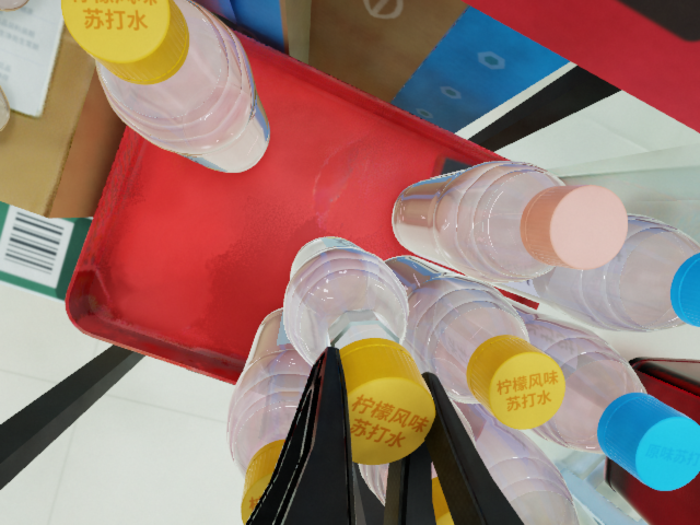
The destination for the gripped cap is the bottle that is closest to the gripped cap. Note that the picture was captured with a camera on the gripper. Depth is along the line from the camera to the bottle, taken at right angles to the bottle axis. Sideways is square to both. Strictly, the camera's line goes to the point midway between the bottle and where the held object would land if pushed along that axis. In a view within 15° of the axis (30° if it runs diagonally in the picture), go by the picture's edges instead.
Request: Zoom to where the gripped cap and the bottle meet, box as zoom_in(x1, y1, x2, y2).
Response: zoom_in(290, 270, 500, 480)
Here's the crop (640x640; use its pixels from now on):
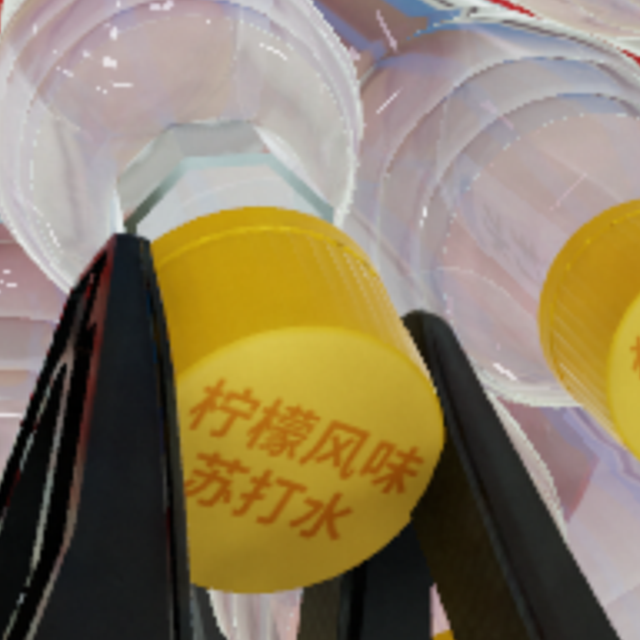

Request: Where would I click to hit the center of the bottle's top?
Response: (231,258)

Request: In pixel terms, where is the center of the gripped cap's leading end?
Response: (240,339)

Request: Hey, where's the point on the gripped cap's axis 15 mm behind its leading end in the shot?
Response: (276,440)

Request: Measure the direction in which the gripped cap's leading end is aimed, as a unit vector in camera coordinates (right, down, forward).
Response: [-0.18, -0.35, 0.92]

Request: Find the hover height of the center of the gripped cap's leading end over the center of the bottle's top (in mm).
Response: 14.5 mm

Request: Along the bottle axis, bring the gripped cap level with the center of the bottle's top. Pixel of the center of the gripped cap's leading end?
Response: (219,286)

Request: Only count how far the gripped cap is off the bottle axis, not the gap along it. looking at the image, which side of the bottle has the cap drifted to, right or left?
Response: left

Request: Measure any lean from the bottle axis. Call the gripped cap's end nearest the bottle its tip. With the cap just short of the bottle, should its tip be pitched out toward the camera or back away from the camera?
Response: Back away from the camera

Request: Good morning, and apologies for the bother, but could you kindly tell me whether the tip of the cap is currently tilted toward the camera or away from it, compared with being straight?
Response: Toward

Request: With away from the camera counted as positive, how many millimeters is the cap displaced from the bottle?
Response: 2.6 mm

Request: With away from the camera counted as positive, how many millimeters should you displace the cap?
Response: -2.6 mm

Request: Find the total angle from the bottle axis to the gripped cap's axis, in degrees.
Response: 14°
